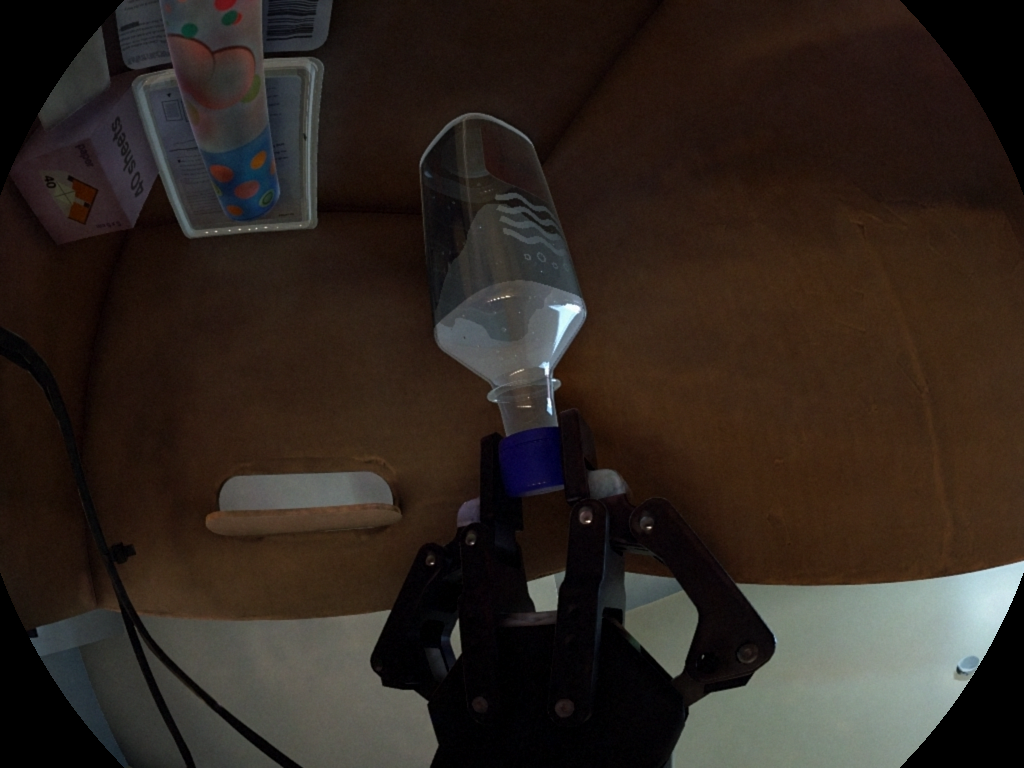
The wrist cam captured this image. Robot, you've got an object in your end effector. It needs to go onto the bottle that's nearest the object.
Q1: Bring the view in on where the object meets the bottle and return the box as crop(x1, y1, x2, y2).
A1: crop(470, 400, 610, 540)
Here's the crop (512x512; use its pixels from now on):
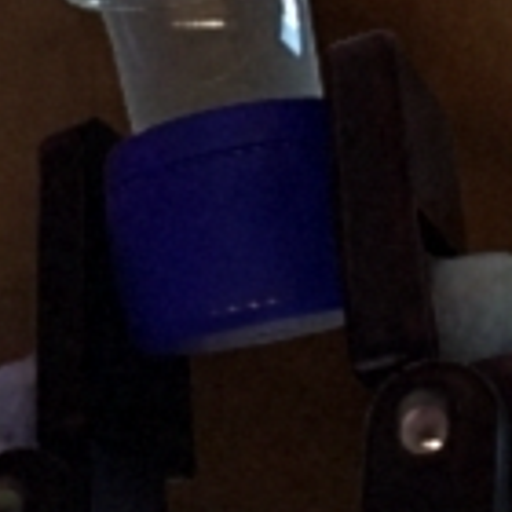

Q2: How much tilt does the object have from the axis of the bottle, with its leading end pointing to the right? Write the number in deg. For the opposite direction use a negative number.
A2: 0.1

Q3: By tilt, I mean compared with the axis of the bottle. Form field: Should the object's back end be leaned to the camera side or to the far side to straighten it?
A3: The back end should be leaned 7.0° to the far side.

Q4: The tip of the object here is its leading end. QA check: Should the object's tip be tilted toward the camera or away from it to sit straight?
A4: The tip should be tilted 7.0° toward the camera.

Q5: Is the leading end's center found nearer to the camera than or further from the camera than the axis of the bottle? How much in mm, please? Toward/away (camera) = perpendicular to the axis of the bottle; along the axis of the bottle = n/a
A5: Hard to tell from this view: somewhere between 17 mm nearer and 2 mm nearer. A closer look or another angle would help.

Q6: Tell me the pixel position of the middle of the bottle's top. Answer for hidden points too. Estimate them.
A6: [228, 116]

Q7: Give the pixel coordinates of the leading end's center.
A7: [232, 135]

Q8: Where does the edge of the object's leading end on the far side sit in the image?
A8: [237, 162]

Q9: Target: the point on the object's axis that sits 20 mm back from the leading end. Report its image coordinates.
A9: [267, 316]

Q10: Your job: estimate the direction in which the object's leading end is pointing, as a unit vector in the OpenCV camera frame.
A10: [-0.17, -0.91, 0.37]

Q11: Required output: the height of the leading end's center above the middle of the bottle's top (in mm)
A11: 4 mm

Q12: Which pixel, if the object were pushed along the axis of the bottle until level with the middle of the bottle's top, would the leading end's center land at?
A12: [225, 100]

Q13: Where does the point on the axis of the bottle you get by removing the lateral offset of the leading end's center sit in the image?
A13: [234, 148]
